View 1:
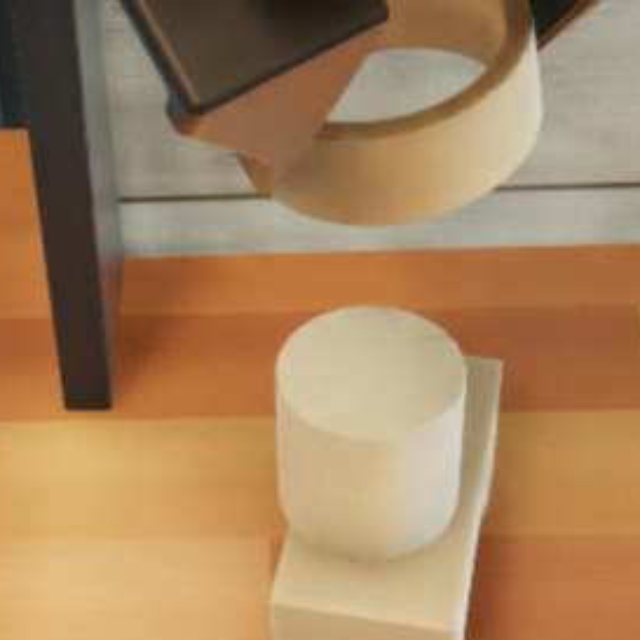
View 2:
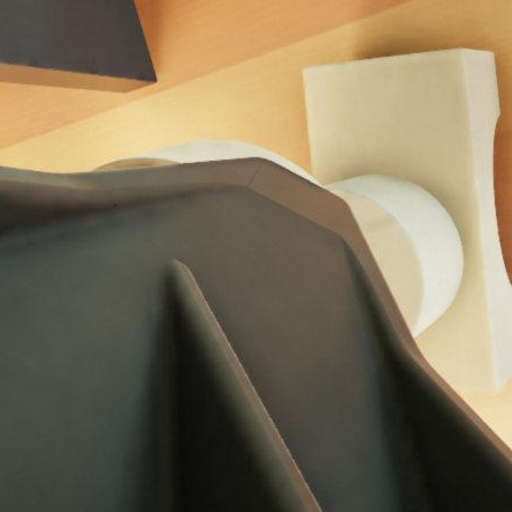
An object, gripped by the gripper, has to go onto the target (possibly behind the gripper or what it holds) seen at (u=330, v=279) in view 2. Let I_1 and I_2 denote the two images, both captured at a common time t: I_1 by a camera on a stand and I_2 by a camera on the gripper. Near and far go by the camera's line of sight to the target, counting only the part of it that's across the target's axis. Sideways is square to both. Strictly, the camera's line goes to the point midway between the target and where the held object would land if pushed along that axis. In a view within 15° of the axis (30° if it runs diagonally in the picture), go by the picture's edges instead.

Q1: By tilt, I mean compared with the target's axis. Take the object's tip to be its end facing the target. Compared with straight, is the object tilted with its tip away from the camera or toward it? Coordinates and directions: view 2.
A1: It's tilted with its tip toward the camera.
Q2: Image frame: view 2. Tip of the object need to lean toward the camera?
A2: No
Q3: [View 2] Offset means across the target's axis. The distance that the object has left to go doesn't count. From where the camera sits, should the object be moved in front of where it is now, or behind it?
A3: behind
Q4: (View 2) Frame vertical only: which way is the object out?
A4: Toward the top
